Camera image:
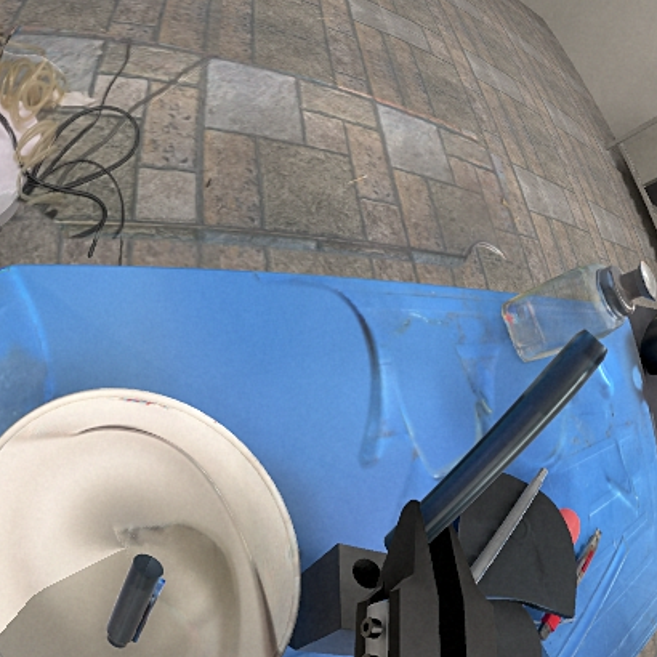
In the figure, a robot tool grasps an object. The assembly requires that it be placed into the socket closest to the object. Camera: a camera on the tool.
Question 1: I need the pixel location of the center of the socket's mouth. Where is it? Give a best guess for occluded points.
(367, 573)
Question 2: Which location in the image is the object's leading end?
(398, 547)
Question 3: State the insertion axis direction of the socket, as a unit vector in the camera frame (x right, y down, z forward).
[-0.56, 0.67, 0.49]
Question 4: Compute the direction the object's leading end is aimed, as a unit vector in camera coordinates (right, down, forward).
[-0.60, 0.75, 0.28]
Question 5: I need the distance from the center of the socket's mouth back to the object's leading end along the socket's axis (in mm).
27.7
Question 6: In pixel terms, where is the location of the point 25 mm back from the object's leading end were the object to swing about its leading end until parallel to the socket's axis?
(444, 513)
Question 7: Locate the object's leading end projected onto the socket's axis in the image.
(408, 545)
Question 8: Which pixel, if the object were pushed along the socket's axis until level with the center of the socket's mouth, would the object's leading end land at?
(358, 575)
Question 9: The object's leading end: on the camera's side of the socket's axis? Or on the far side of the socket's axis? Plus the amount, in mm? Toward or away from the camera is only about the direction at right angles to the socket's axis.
4.2 mm to the camera's side
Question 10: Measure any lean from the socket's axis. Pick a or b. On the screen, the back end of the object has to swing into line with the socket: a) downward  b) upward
a
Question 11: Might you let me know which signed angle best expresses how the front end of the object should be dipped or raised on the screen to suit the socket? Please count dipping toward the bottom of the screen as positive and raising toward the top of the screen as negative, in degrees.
-6°
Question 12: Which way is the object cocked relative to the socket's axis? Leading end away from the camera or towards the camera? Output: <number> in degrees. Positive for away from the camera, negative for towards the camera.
-12
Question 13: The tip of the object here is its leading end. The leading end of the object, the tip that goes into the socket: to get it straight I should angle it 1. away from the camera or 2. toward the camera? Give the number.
1
